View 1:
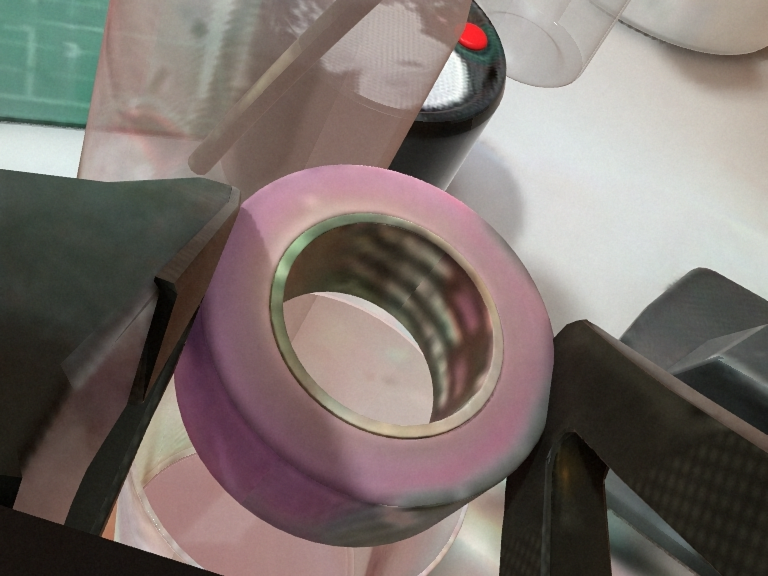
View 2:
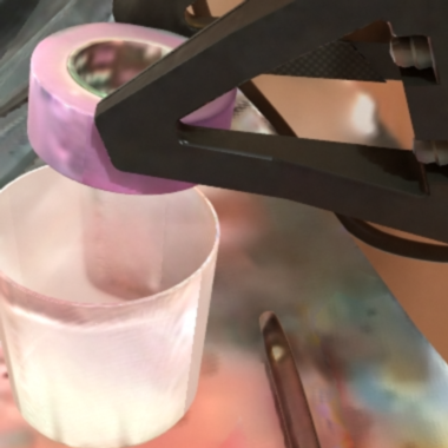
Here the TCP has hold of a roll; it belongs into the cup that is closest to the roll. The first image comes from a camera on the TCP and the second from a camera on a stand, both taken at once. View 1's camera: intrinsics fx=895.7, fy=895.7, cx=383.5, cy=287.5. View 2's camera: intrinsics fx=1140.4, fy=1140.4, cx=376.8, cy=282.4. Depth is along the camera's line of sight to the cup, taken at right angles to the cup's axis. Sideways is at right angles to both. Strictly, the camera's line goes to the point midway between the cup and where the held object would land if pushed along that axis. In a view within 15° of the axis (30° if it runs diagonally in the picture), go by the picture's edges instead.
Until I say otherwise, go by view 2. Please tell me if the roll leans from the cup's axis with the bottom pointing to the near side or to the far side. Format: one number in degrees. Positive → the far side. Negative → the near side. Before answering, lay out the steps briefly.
If it were straight, the roll would be seen about 55° from end-on
It's seen about 58° from end-on
Its rear end leans 58 - 55 = 3° to the far side, so its bottom points to the near side
Answer: -3

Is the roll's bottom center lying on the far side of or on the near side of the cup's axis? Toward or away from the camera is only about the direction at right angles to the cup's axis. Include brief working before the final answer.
View 2: bottom at [128, 139], cup at [102, 226]
View 1: bottom at [342, 379], cup at [309, 433]
Let g be the gap along the axis, d the offset away from view 2's camera, and s the offset to the right in view 2
s ≈ 6.2 mm
In view 2 it looks 19.0 mm out along the axis: 0.77 g + 0.63 d - 0.01 s = 19.0
In view 1 it looks 0.0 mm across the axis (right is positive): 0.94 d + 0.35 s = 0.0
Solving: g = 26.6 mm, d = -2.3 mm
Answer: near side

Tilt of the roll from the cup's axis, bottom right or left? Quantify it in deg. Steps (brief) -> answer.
Bottom at [128, 139]
10 mm back along its center line: [133, 99]
If it were straight, that would be at [128, 100]
The difference has a component of 4.9 px right
At about 4.8 px/mm, that's 4.9 / 4.8 = 1.0 mm
Its rear end leans asin(1.0 / 10) = 6° that way, so its bottom points left
Answer: left, 6°
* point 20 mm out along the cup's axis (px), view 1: [349, 368]
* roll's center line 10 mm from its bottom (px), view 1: [370, 345]
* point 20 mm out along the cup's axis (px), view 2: [100, 156]
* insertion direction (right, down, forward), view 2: [-0.14, 0.74, 0.66]
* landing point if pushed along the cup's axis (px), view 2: [129, 232]
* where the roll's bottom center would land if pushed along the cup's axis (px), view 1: [289, 466]
